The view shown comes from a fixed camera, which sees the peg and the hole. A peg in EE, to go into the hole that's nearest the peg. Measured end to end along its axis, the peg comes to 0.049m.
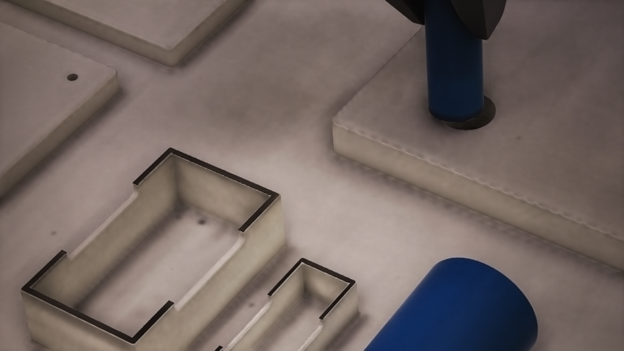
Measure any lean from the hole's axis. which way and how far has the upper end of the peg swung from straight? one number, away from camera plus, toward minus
+8°
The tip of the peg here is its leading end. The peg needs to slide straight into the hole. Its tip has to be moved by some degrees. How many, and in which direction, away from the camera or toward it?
8 degrees, away from the camera.
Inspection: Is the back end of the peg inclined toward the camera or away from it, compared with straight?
The back end is inclined 8° away from the camera.
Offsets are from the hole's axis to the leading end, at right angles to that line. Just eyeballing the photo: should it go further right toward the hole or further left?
It should go further right.
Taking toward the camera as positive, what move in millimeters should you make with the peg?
-1.4 mm
